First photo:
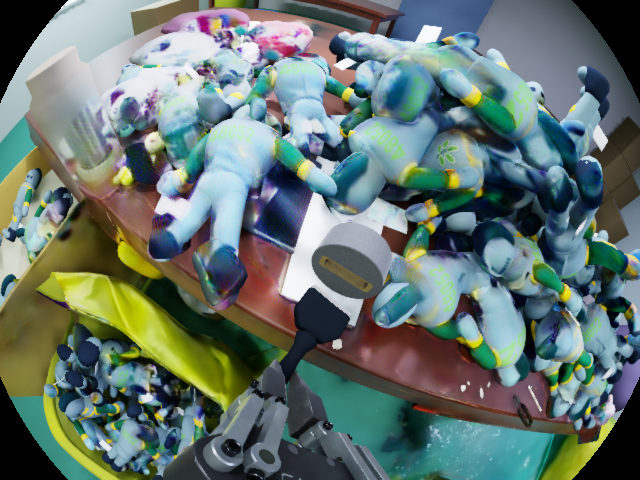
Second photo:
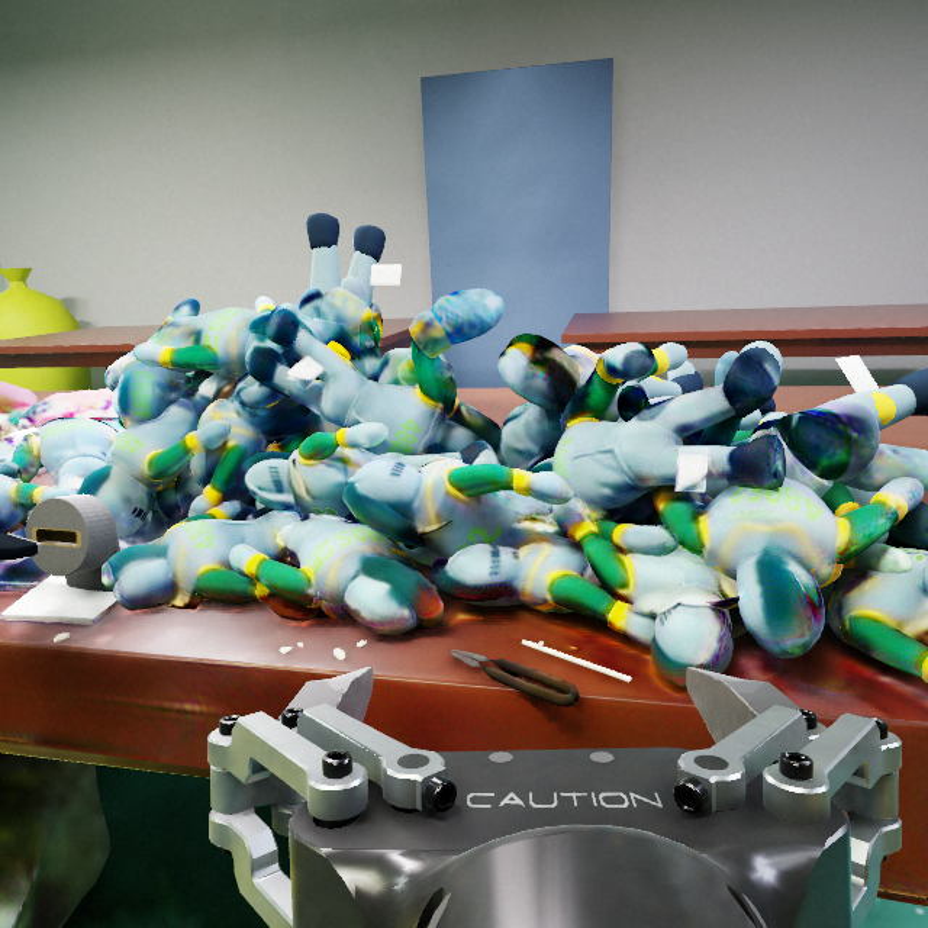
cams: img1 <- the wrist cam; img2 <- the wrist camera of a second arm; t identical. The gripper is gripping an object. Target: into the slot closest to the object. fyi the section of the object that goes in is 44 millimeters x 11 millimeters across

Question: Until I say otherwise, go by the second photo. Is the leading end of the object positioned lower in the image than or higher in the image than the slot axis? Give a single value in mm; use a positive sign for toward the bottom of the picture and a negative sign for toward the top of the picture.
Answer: -0.1
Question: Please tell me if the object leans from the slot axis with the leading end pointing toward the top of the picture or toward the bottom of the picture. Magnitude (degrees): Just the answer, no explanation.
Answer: 0°
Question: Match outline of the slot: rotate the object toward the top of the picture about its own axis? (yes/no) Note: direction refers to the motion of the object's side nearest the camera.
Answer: Yes
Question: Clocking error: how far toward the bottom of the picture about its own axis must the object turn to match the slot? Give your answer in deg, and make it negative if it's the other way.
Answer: -8
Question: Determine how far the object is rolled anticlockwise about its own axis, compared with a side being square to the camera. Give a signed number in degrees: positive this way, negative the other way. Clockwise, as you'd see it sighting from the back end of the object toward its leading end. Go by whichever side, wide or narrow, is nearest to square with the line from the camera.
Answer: -20
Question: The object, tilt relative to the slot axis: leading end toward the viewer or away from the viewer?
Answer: Toward
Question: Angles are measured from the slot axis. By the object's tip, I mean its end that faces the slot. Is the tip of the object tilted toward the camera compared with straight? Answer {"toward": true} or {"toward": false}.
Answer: {"toward": true}
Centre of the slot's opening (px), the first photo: (345, 274)
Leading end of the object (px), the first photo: (331, 300)
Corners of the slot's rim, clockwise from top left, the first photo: (326, 258), (369, 284), (363, 290), (322, 265)
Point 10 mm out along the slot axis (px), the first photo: (341, 282)
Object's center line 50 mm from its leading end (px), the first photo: (300, 347)
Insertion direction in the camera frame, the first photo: [0.44, -0.61, 0.66]
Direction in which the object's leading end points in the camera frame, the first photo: [0.50, -0.59, 0.64]
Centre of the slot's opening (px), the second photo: (56, 537)
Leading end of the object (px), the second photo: (24, 543)
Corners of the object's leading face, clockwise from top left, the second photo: (7, 532), (42, 543), (41, 553), (6, 542)
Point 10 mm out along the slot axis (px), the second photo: (46, 539)
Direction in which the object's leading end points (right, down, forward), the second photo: [0.34, -0.06, 0.94]
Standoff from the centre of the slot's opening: 32.1 mm
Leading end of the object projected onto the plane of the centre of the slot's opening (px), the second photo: (56, 537)
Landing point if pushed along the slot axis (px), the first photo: (345, 274)
